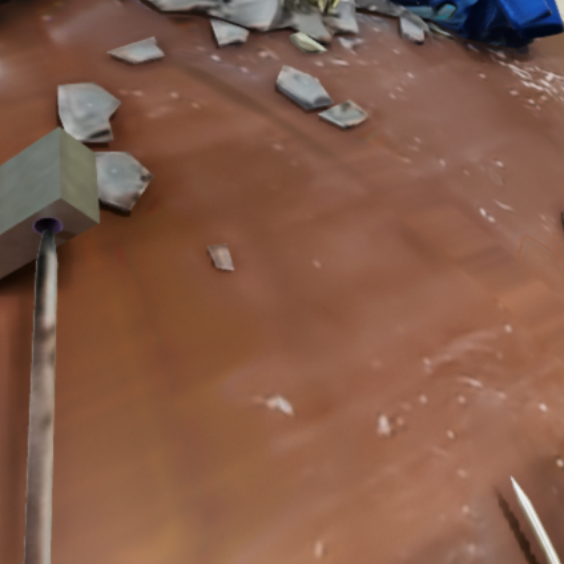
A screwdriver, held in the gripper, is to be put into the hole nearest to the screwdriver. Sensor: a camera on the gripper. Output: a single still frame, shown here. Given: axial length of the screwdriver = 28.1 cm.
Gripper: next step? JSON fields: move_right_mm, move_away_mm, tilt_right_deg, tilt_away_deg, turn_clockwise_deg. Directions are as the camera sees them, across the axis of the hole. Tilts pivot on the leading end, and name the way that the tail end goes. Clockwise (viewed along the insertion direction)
{"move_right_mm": 0.0, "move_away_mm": -1.8, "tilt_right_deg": 1, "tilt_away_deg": 4, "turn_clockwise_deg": 0}
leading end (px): (47, 232)
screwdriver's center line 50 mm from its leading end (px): (47, 375)
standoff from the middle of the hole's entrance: 1.1 mm
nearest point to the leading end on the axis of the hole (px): (47, 229)
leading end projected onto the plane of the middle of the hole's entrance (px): (47, 230)
